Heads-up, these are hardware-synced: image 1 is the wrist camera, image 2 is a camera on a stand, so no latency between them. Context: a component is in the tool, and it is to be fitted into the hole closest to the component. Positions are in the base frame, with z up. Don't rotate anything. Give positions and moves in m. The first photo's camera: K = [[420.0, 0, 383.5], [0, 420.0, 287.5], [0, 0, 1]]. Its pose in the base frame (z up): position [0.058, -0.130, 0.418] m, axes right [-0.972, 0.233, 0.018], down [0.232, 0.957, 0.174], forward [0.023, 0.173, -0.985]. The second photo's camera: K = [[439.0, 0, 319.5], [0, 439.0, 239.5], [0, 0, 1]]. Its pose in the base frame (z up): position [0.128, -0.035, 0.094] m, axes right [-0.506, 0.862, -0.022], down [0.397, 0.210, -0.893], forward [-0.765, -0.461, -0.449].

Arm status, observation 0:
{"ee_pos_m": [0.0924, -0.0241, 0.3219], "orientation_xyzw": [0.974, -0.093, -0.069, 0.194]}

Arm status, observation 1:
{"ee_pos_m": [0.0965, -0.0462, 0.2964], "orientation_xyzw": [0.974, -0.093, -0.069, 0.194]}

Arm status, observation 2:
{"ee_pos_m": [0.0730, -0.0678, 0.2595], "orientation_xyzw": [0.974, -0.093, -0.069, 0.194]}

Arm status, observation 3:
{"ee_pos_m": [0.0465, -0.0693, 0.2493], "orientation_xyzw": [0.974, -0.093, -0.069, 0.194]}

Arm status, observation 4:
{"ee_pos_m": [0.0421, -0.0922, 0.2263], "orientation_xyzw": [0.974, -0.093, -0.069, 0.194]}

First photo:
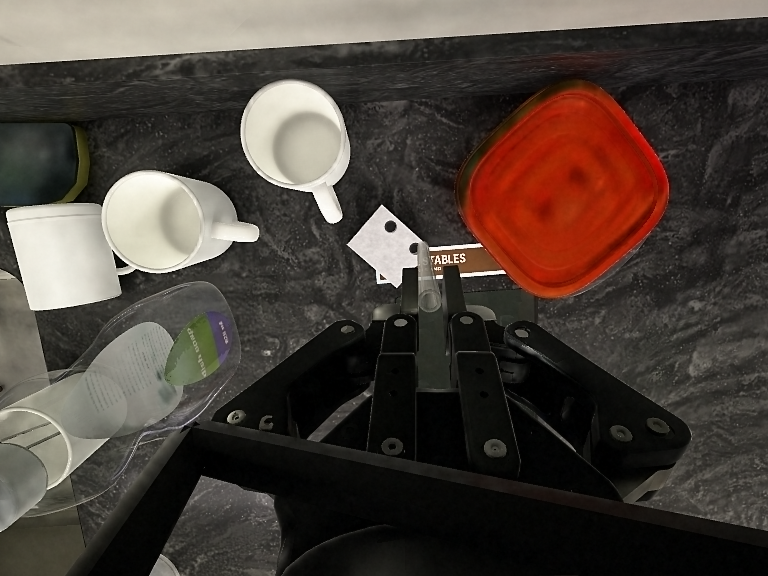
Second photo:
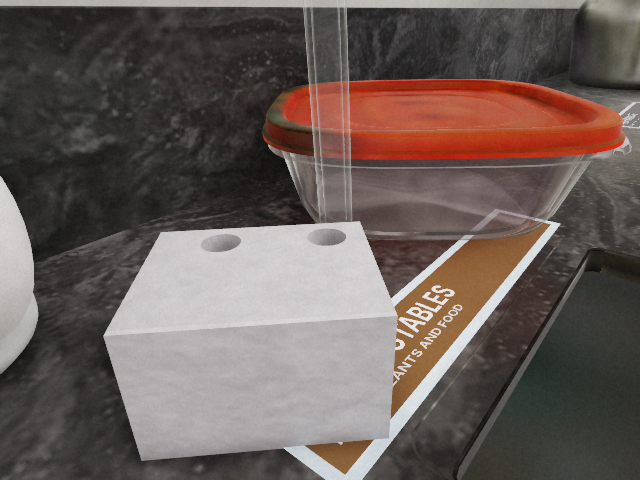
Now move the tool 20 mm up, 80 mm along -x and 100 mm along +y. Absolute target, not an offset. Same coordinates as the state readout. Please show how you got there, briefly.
Now at [0.0421, -0.0922, 0.2263]
Move by [-0.0800, 0.1000, 0.0200]
x: 0.0421 - 0.0800 = -0.0379
y: -0.0922 + 0.1000 = 0.0078
z: 0.2263 + 0.0200 = 0.2463
Answer: [-0.0379, 0.0078, 0.2463]
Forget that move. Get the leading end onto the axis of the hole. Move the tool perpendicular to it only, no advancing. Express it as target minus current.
[0.0067, 0.0006, 0.0000]
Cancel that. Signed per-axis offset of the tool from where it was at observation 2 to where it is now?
[-0.0309, -0.0244, -0.0332]
